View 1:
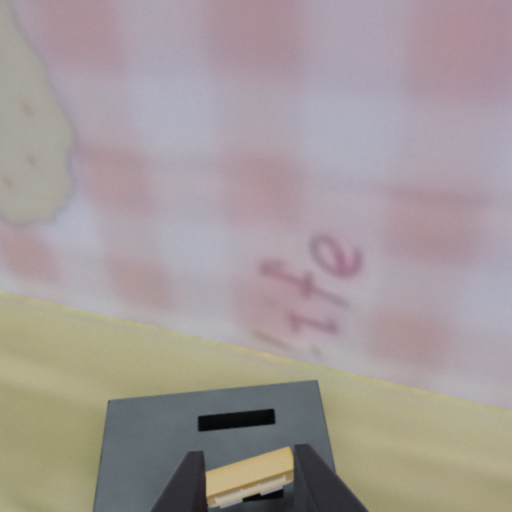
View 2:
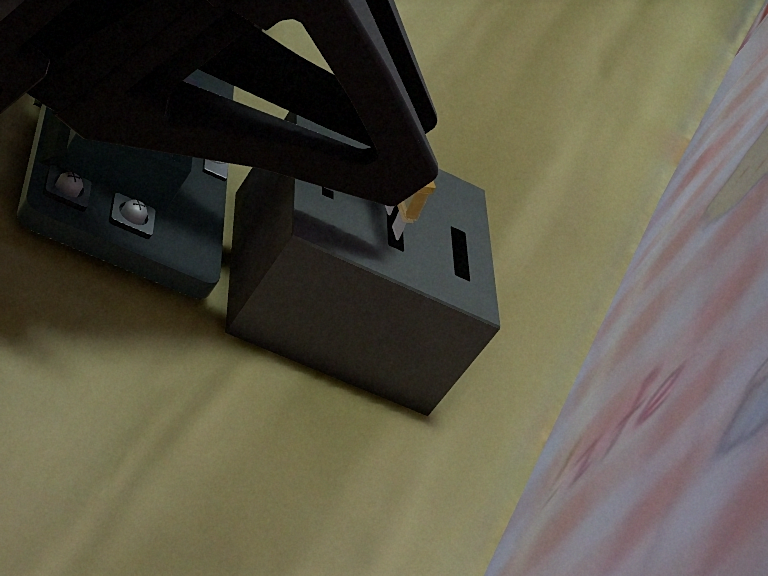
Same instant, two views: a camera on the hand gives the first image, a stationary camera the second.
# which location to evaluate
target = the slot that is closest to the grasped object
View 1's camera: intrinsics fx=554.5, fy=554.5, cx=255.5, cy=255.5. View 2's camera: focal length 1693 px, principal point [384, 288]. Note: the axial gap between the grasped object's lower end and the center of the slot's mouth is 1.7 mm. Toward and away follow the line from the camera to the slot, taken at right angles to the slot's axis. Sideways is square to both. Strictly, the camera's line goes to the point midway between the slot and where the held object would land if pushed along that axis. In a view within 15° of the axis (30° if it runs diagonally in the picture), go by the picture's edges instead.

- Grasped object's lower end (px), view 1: [251, 497]
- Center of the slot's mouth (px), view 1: [241, 492]
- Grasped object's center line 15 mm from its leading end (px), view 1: [248, 475]
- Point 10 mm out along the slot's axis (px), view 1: [238, 469]
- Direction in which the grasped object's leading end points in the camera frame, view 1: [0.04, 0.62, 0.79]
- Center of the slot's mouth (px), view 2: [395, 223]
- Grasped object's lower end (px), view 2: [391, 221]
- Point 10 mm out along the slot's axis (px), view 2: [416, 193]
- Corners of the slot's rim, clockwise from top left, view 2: [386, 196], [401, 203], [404, 252], [388, 245]
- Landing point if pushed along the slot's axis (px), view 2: [387, 225]
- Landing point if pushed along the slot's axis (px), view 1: [252, 500]
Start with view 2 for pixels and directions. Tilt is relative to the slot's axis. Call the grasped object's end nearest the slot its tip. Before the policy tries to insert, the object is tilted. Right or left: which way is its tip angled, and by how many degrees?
Right, 10.0 degrees
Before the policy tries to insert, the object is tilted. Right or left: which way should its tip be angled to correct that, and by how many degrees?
Left, 10.0 degrees
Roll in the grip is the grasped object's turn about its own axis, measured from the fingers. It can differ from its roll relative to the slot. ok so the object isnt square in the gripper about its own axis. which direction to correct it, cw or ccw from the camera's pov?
cw
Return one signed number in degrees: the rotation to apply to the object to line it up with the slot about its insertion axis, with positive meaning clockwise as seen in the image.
11.3
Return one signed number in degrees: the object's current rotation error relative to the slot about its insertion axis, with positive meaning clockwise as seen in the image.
-11.3
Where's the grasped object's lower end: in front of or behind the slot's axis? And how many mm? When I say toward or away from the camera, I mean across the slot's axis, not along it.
In front, 2.9 mm
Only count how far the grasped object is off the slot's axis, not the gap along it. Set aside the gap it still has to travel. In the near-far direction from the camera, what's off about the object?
It's too near the camera.
